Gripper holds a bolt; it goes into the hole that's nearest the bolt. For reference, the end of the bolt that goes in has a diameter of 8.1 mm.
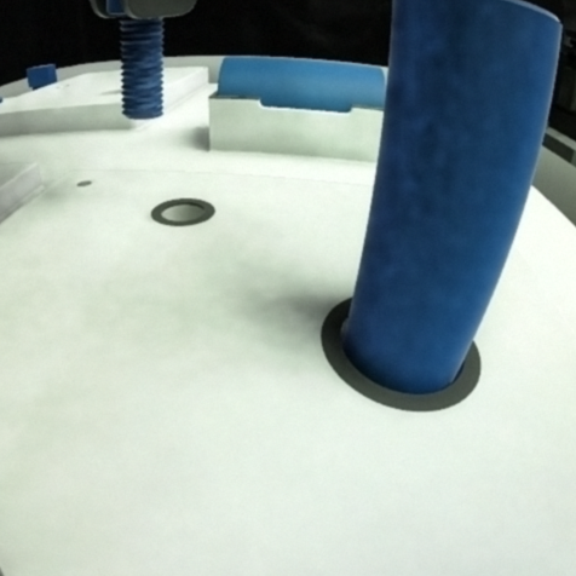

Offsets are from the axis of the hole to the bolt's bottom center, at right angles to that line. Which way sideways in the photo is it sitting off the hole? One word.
left

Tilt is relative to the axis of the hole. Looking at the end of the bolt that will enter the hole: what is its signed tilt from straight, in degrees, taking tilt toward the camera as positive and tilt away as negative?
-4.6°

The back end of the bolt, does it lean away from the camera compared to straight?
No

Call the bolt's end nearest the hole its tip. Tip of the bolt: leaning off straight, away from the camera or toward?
Away

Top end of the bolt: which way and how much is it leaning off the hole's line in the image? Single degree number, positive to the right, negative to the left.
3.2°

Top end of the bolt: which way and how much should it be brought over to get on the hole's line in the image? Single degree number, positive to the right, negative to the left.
-3.2°

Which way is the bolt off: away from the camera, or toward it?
away
